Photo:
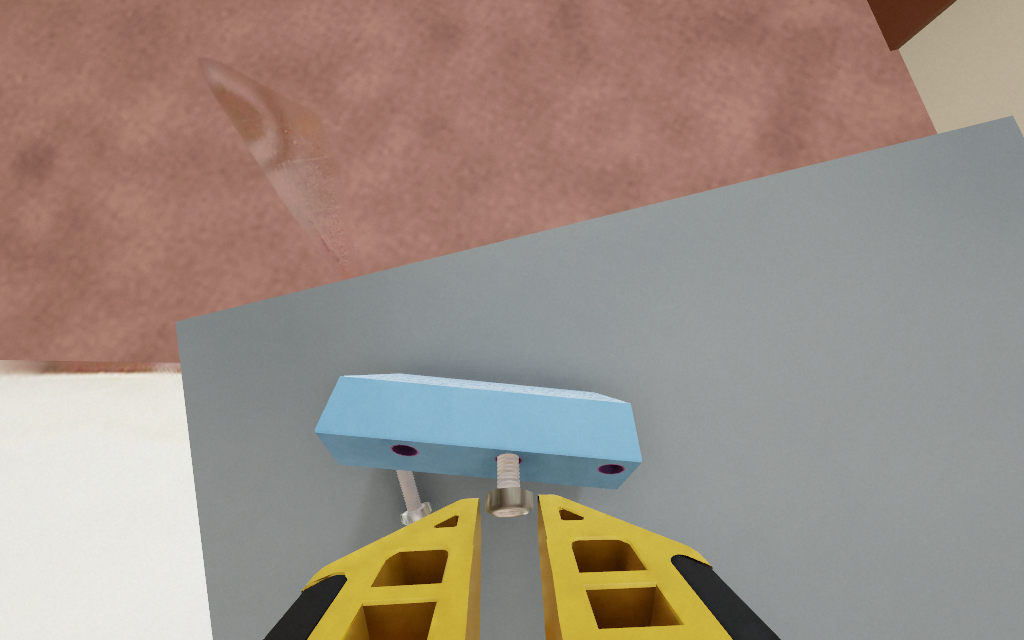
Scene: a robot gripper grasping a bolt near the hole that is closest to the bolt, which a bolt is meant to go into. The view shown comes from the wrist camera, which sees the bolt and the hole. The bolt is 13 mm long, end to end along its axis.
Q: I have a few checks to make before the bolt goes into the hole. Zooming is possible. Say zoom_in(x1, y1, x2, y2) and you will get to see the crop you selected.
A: zoom_in(450, 420, 560, 530)
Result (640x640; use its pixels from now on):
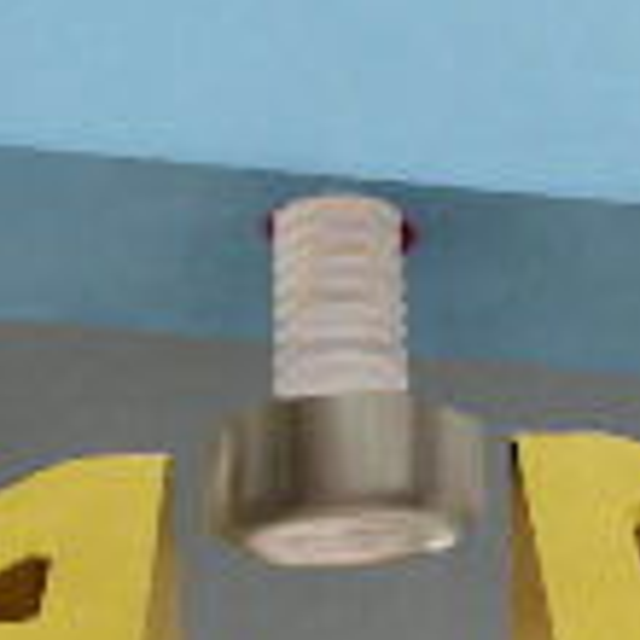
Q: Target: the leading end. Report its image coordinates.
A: (336, 221)
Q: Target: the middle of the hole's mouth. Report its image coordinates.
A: (340, 232)
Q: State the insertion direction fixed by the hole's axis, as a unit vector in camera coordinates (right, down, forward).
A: [0.06, -0.72, 0.69]
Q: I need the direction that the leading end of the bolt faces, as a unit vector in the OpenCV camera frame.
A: [-0.03, -0.73, 0.68]
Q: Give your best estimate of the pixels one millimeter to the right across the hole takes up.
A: 21.5
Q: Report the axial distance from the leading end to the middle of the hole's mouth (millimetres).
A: 0 mm
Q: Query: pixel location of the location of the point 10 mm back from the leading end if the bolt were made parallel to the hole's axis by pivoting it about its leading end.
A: (321, 457)
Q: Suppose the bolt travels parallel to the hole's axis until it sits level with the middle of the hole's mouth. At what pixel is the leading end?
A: (337, 211)
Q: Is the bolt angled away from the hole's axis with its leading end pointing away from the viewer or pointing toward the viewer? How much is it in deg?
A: 0 degrees
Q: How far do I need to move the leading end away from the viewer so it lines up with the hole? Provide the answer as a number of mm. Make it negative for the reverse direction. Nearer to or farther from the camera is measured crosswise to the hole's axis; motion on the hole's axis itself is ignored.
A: +2
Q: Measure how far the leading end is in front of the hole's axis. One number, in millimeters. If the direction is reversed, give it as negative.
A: +2
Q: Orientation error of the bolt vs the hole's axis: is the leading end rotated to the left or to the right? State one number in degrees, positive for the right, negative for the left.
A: -5
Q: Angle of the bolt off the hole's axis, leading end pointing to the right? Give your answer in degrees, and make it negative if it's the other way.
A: -5
